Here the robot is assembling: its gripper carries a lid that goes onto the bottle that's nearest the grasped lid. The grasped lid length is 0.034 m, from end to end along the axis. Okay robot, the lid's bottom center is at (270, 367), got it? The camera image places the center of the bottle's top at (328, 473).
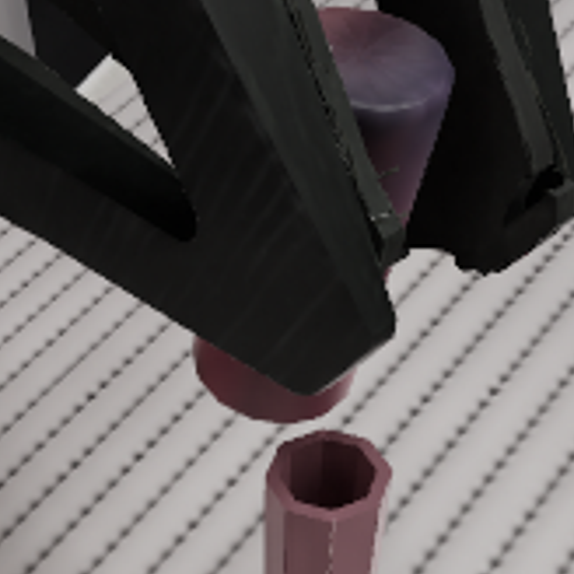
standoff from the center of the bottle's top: 6 mm
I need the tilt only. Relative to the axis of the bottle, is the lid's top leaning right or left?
right
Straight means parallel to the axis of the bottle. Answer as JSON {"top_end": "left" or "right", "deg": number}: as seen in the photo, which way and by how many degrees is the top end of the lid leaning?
{"top_end": "right", "deg": 10.9}
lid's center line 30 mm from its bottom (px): (346, 98)
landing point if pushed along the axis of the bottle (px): (270, 408)
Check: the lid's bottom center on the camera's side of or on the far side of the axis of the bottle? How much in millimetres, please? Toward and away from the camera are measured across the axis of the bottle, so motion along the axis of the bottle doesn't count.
far side, 9 mm
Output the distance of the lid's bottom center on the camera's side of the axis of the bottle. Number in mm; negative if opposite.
-9
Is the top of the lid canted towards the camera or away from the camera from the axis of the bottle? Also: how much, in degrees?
towards, 2.9 degrees
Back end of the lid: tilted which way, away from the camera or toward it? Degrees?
Toward the camera, 2.9°
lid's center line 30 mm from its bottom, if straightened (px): (271, 85)
